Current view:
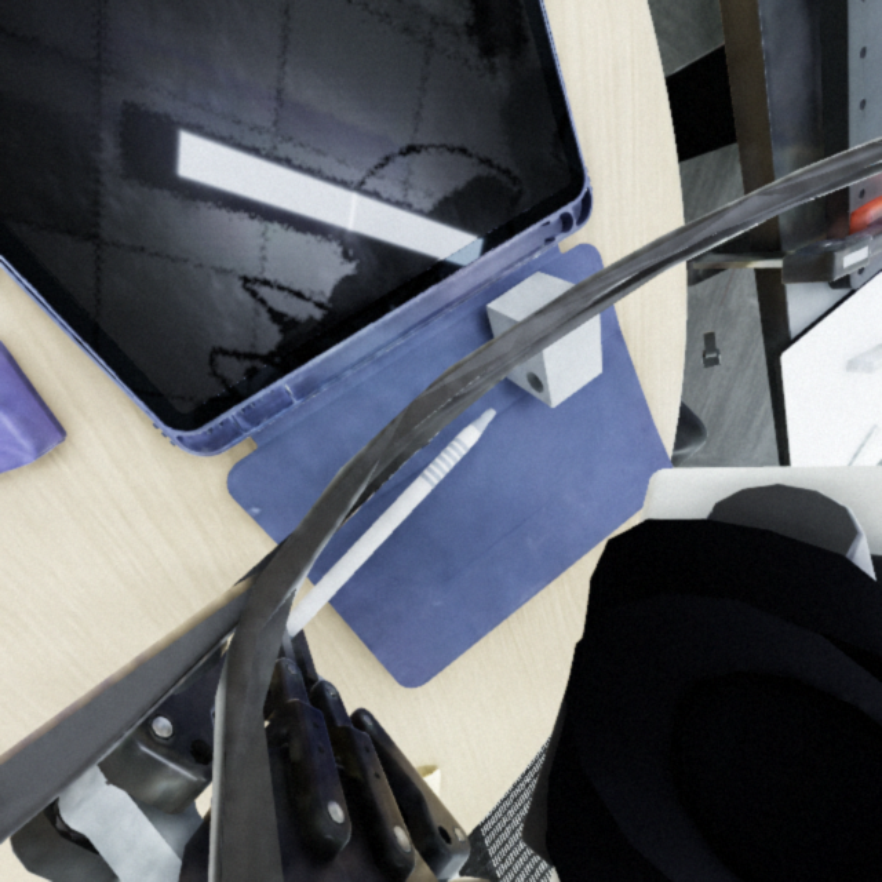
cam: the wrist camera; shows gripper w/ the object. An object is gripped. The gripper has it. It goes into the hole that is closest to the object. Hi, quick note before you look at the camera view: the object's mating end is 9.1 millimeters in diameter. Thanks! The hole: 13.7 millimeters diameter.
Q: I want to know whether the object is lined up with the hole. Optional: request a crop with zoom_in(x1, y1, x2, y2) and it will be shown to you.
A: zoom_in(420, 320, 560, 460)
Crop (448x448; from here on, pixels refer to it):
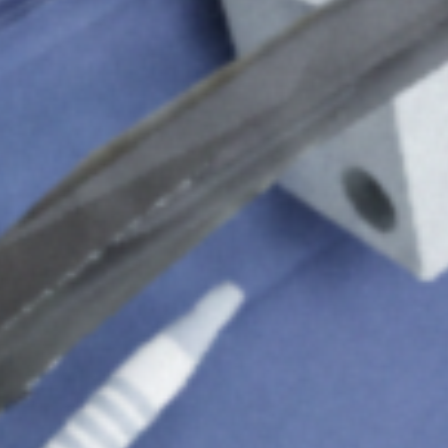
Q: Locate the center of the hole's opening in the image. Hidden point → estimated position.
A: [368, 199]
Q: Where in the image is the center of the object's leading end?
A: [236, 287]
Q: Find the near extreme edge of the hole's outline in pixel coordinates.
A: [383, 189]
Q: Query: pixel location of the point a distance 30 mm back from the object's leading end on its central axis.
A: [109, 421]
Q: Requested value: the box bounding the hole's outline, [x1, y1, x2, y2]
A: [341, 165, 397, 233]
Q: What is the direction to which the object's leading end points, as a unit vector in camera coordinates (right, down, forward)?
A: [0.68, -0.71, 0.18]
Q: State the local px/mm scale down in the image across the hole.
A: 6.0
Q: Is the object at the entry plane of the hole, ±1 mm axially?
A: no
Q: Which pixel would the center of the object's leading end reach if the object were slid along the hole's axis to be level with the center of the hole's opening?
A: [378, 186]
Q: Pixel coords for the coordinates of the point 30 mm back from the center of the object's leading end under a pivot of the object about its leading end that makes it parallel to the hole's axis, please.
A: [84, 395]
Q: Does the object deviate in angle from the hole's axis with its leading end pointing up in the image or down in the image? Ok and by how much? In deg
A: up, 11°
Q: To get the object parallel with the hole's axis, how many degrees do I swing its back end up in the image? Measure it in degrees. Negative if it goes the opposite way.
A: 11
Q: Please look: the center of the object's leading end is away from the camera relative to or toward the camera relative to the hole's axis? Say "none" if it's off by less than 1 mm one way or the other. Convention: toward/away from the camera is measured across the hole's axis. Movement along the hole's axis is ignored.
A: toward
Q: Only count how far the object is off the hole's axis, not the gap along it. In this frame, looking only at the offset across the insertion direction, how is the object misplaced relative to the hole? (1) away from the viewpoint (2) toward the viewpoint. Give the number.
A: 2
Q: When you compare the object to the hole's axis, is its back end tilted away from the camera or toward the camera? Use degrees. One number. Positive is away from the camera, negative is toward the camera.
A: -2
